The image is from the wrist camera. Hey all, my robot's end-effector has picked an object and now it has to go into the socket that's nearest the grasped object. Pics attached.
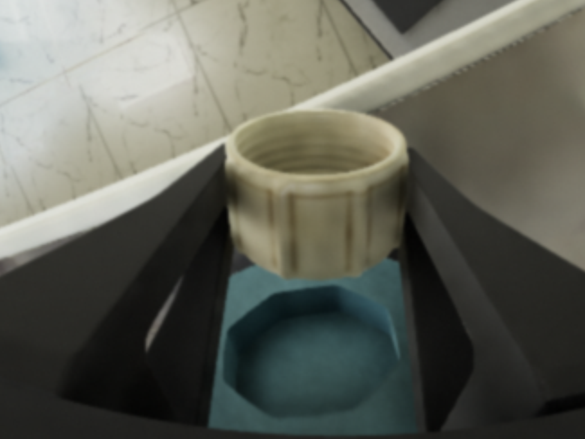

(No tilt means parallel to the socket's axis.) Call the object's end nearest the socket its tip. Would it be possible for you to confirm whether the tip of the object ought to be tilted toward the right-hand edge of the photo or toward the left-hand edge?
It ought to be tilted toward the right-hand edge.

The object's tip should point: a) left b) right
b

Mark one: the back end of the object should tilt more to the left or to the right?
left

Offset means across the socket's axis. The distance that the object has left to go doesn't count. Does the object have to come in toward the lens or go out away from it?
in

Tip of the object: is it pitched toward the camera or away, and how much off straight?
Toward, 4°

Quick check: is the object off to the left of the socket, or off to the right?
It's off to the right.

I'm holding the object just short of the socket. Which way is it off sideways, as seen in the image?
Right.
